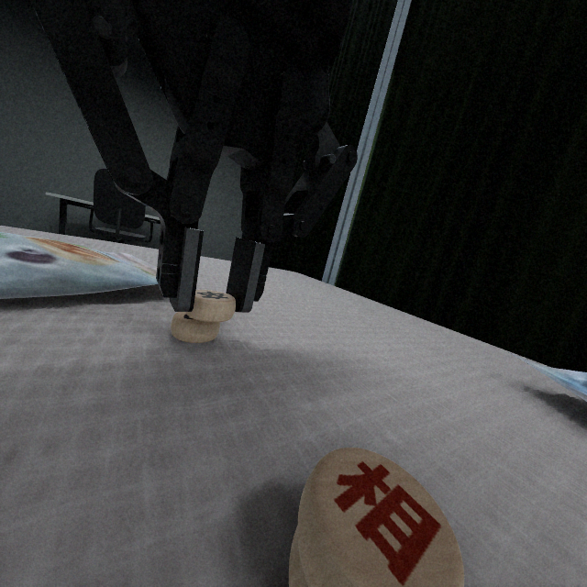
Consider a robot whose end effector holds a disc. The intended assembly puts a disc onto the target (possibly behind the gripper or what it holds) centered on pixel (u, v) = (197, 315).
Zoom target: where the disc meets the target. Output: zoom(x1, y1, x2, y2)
zoom(170, 250, 290, 370)
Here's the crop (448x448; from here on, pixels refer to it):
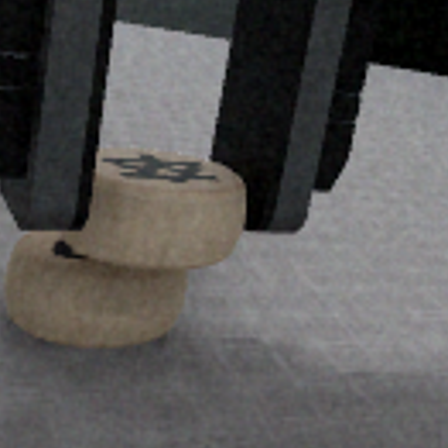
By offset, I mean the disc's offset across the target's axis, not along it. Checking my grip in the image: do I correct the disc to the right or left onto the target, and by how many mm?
Left, 5.7 mm
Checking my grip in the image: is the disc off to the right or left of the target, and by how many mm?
Right, 5.7 mm
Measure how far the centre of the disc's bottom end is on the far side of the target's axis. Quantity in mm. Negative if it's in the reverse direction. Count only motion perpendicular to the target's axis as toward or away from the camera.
-7.2
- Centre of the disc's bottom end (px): (148, 242)
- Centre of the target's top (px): (104, 246)
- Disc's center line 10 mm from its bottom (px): (159, 173)
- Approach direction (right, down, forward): [-0.23, 0.96, 0.19]
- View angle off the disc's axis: 71°
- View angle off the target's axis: 70°
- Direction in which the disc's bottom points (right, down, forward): [-0.21, 0.96, 0.18]
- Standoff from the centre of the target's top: 3.9 mm
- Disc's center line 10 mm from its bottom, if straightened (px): (160, 173)
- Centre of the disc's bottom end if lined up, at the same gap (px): (108, 221)
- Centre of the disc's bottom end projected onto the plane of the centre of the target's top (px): (144, 268)
